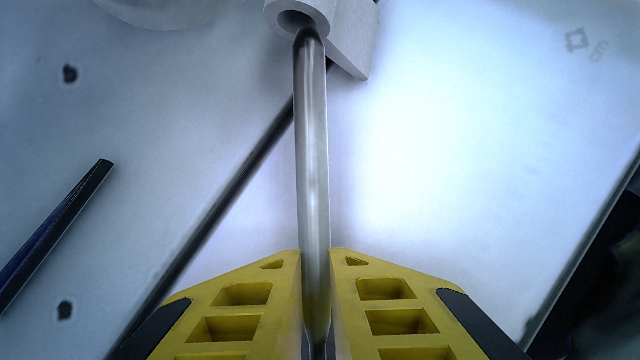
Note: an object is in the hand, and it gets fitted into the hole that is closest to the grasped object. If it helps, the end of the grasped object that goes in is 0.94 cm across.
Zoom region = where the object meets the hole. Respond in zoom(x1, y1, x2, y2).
zoom(230, 0, 390, 160)
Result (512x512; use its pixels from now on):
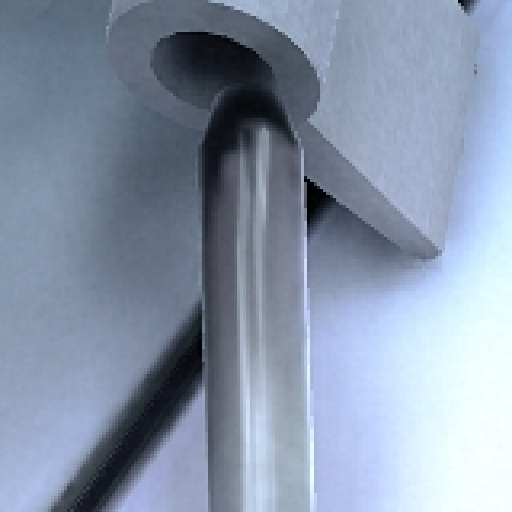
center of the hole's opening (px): (213, 75)
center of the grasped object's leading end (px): (248, 98)
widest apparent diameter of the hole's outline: 134 px
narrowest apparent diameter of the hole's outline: 76 px
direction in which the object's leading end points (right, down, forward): [-0.03, -1.00, -0.02]
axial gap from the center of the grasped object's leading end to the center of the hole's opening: 2 mm
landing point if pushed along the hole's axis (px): (251, 82)
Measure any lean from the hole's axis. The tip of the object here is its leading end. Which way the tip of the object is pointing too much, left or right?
It points too much to the left.
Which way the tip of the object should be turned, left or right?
It should be turned to the right.
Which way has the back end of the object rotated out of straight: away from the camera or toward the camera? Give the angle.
Away from the camera, 6.7°
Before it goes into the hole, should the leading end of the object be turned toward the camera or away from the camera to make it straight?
away
